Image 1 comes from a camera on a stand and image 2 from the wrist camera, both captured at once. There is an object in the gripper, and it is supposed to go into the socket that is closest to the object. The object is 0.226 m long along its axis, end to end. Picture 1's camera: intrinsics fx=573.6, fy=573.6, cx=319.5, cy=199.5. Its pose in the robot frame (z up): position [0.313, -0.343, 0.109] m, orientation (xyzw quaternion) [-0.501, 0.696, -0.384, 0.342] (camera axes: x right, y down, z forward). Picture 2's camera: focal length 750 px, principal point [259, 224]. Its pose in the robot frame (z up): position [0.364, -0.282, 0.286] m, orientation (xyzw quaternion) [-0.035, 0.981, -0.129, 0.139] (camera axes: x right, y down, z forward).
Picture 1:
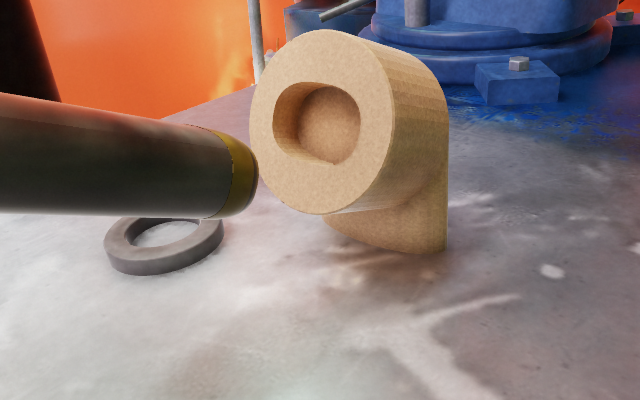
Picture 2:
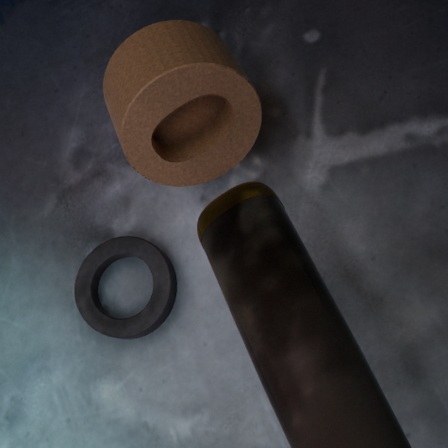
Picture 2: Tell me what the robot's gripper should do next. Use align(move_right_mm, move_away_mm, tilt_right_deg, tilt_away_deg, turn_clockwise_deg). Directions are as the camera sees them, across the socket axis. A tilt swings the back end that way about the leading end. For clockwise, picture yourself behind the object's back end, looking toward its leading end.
align(-0.1, -15.0, 0, 5, 0)
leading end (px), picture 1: [221, 174]
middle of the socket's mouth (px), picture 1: [313, 123]
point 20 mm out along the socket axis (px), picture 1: [265, 118]
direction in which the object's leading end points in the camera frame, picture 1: [0.58, 0.04, 0.81]
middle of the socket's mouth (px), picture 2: [193, 129]
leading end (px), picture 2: [234, 209]
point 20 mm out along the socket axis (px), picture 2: [210, 161]
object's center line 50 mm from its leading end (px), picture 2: [282, 305]
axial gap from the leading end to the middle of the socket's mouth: 31.0 mm
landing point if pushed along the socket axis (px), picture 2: [208, 157]
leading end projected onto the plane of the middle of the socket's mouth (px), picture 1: [300, 172]

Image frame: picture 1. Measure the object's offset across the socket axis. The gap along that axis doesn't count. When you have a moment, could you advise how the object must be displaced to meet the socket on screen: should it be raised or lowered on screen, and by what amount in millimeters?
Raised, 14.4 mm

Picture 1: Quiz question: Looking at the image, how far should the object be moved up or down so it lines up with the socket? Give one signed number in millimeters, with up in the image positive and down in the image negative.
+14.4 mm
